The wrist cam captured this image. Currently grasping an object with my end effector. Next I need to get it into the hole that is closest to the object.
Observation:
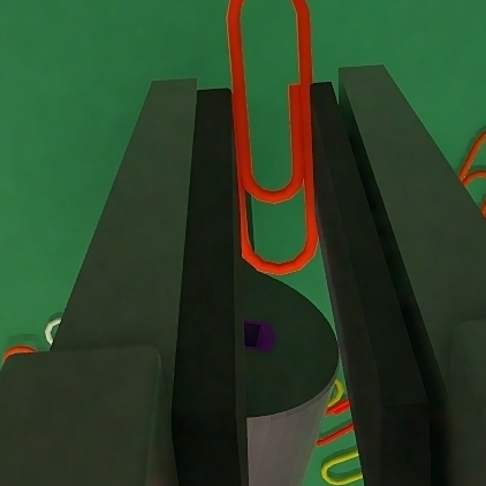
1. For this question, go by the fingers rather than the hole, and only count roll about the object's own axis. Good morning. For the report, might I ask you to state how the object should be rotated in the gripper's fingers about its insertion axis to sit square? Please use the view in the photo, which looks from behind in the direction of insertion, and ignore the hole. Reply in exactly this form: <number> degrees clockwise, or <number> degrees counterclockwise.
7.2 degrees counterclockwise

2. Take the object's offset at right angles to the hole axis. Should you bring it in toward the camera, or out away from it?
Out away from it

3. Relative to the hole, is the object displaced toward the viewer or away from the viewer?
Toward the viewer

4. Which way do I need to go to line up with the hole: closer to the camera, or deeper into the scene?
Deeper into the scene.

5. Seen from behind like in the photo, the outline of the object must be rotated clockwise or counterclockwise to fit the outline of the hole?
counterclockwise

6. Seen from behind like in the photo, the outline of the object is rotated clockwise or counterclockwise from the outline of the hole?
clockwise

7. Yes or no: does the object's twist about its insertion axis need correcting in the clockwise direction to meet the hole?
No

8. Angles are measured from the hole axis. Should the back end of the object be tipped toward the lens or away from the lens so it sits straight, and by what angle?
Toward the lens, 10.8°

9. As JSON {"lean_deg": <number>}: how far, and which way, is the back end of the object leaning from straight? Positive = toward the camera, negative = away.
{"lean_deg": -10.8}

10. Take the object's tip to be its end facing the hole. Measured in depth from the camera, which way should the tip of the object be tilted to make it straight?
Away from the camera

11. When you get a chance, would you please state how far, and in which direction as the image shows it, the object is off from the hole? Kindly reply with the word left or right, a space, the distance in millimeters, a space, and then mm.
right 5.4 mm

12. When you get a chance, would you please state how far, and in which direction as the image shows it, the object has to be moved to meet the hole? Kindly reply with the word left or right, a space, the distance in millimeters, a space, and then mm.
left 5.4 mm

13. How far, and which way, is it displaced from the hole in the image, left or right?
5.4 mm right

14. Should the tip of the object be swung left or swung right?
It should be swung left.

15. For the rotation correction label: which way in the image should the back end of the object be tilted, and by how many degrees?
Right, 15.7°
